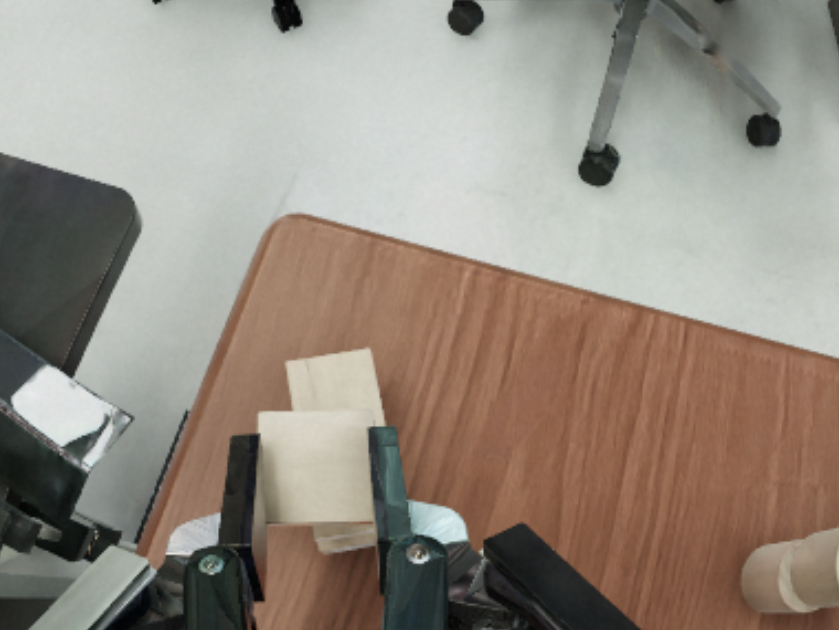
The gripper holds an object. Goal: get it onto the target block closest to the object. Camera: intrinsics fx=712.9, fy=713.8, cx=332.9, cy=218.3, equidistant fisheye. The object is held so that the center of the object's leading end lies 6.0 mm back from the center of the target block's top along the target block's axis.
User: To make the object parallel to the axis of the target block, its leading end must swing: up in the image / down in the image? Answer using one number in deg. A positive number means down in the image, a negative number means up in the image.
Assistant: 0.9

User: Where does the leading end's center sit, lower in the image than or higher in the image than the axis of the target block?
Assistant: Lower

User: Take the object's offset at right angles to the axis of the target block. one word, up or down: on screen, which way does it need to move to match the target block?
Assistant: up

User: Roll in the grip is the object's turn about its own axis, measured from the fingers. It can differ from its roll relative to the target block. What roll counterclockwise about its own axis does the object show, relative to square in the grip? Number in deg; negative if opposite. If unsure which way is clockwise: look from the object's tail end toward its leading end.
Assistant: -1.7

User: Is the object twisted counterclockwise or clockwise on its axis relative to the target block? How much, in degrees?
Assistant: 0.7 deg clockwise

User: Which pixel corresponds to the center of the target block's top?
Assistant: (317, 462)

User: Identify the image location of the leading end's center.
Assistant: (319, 473)

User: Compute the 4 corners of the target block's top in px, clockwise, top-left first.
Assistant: (263, 412), (367, 407), (373, 514), (265, 518)

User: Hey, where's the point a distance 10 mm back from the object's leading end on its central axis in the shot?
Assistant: (317, 468)

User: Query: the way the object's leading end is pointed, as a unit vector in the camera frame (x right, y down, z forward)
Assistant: [0.03, 0.47, 0.88]

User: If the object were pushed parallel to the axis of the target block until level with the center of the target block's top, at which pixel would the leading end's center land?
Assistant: (320, 476)

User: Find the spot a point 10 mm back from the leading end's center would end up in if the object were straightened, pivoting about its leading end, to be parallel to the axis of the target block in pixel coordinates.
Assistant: (317, 467)
